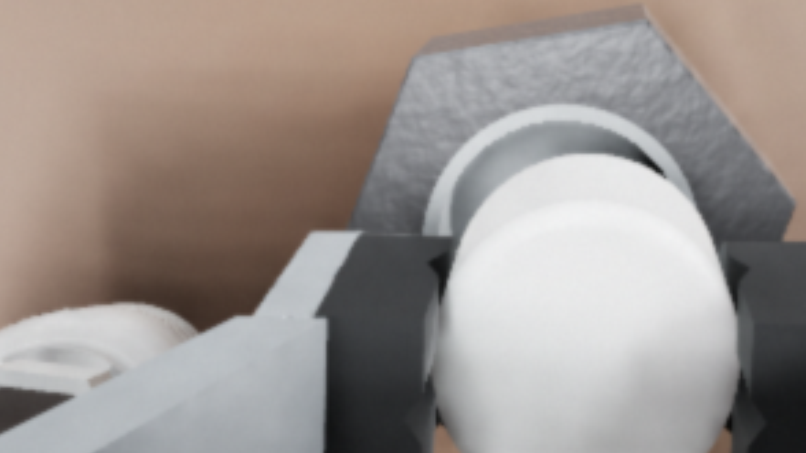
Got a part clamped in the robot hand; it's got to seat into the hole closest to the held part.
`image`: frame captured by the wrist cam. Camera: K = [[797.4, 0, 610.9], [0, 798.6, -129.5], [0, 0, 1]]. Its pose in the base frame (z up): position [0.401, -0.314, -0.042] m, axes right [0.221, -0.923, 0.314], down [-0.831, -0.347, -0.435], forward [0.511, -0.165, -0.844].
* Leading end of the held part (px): [586, 284]
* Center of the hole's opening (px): [562, 244]
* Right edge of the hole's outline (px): [685, 251]
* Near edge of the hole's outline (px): [570, 120]
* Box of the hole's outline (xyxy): [438, 120, 685, 368]
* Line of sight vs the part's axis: 28°
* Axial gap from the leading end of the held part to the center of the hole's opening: 18.5 mm
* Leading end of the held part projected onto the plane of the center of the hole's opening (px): [588, 214]
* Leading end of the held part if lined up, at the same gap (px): [554, 321]

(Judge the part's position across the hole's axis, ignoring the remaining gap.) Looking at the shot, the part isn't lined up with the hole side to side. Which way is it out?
Right

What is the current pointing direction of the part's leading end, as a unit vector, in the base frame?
[0.51, -0.13, -0.85]

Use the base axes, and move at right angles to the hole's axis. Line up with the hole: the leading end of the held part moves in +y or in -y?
+y

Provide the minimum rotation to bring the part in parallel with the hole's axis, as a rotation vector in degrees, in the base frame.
[-1, 0, -1]

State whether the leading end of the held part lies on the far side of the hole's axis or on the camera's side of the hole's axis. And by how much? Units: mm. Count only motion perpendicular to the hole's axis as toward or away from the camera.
Camera's side, 4.2 mm

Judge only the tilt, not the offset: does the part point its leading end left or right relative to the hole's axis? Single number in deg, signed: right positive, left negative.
-1
